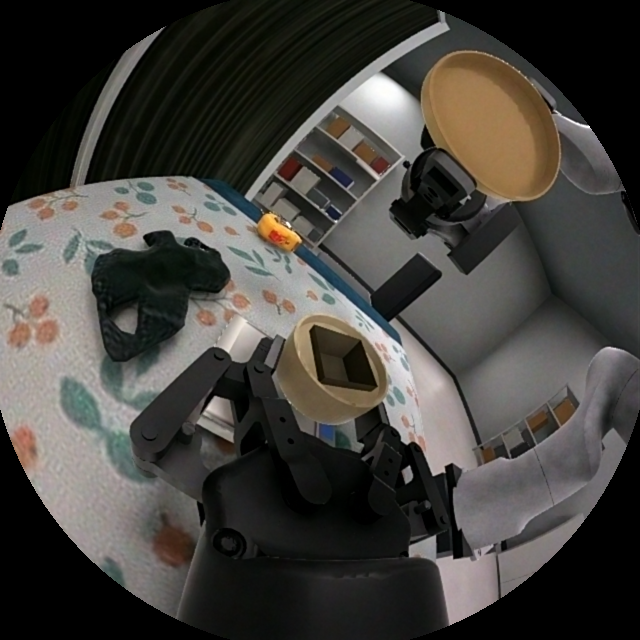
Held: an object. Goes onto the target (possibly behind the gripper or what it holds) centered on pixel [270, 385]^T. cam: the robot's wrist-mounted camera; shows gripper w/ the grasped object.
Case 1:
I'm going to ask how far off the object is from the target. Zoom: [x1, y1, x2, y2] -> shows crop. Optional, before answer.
[100, 240, 370, 510]
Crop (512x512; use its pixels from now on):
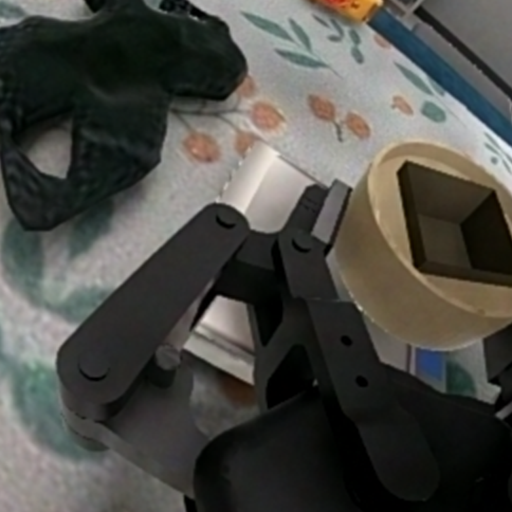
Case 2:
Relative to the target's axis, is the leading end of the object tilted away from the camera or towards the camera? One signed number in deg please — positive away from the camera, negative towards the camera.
+6
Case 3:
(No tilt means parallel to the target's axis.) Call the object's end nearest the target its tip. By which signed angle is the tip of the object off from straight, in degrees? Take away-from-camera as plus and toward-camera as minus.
+6°
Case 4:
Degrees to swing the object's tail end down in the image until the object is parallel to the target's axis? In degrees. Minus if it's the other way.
+6
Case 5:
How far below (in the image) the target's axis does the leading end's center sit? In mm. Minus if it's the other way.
+19.2
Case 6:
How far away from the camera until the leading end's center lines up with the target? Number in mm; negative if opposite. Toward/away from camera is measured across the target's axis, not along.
-1.5
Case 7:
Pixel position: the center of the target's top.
[322, 275]
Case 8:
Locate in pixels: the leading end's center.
[418, 266]
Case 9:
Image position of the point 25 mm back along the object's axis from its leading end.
[460, 225]
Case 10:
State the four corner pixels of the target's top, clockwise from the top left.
[257, 136], [423, 247], [412, 430], [154, 312]
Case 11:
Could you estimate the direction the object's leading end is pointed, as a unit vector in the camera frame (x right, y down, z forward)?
[-0.52, 0.67, 0.52]
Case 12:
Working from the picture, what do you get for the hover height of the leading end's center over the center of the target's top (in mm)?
39.3 mm
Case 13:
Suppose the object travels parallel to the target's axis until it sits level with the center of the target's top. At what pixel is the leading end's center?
[354, 311]
